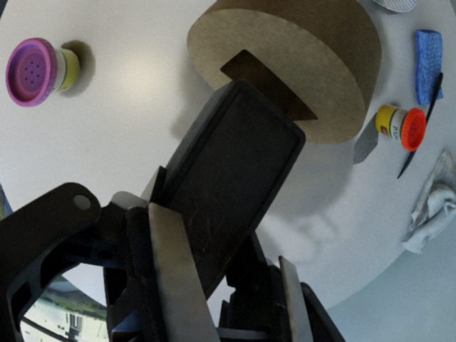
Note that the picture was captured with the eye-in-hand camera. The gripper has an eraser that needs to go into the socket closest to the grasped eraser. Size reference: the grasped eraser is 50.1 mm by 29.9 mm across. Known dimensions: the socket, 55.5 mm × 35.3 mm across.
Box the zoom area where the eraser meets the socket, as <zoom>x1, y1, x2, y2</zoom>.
<zoom>140, 0, 400, 260</zoom>
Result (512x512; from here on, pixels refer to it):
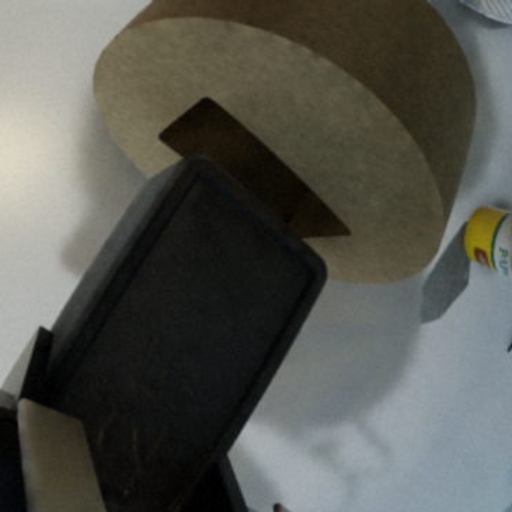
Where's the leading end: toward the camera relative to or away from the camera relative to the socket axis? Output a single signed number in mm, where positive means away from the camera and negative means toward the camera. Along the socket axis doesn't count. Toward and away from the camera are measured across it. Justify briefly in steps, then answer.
Leading end at [243, 214], socket at [252, 180]
Gap along the axis ≈ 12.1 mm
Pushed straight in, it lands at [262, 182]
Its miss has a component of 3.8 px toward the camera
Scale that way ≈ 1.63 px/mm
Offset = 3.8 / 1.63 = 2.3 mm
=> -2.3
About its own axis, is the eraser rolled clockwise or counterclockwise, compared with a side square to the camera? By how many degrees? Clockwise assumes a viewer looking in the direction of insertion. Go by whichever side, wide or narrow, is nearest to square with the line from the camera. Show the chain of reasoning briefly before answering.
Across its leading end, its midline runs from [176, 161] to [298, 263]
Square to the camera, that would run from [169, 172] to [314, 260]
So it's rolled about 23° clockwise
=> Clockwise, 23°
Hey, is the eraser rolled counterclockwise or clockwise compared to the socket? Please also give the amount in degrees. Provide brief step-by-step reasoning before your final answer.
Across its leading end, its midline runs from [176, 161] to [298, 263]
Matched to the socket, that would run from [177, 161] to [298, 263]
So it's rolled about 0°
=> 0°
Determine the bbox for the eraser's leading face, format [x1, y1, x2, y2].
[158, 147, 332, 264]
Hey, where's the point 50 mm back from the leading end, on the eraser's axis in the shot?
[145, 374]
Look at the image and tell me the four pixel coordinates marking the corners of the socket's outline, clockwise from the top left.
[155, 136], [207, 94], [354, 235], [280, 239]
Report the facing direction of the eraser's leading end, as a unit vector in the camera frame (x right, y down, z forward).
[0.52, -0.85, 0.05]
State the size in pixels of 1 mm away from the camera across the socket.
1.6
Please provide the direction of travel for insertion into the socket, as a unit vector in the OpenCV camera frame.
[0.51, -0.86, 0.07]
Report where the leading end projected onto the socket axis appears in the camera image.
[232, 212]
